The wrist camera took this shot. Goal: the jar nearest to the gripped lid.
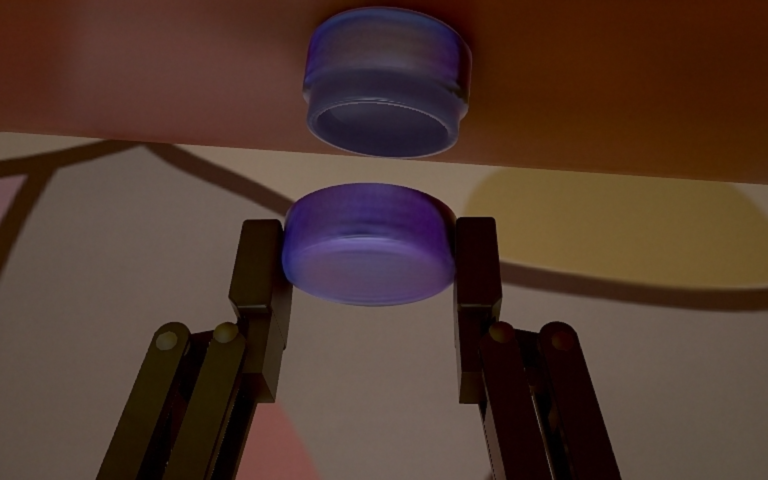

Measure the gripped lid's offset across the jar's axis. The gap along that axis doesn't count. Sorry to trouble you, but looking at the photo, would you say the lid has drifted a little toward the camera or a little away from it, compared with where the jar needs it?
away

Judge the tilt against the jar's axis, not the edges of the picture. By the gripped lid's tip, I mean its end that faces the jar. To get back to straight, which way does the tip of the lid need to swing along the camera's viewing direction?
Toward the camera

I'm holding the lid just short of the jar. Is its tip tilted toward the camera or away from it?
Away from the camera.

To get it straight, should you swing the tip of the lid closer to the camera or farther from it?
closer

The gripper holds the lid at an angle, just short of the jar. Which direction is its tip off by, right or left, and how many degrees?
Left, 4 degrees

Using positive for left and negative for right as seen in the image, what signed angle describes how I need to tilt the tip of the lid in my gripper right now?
-4°

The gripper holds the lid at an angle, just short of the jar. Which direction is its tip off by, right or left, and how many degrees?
Left, 4 degrees
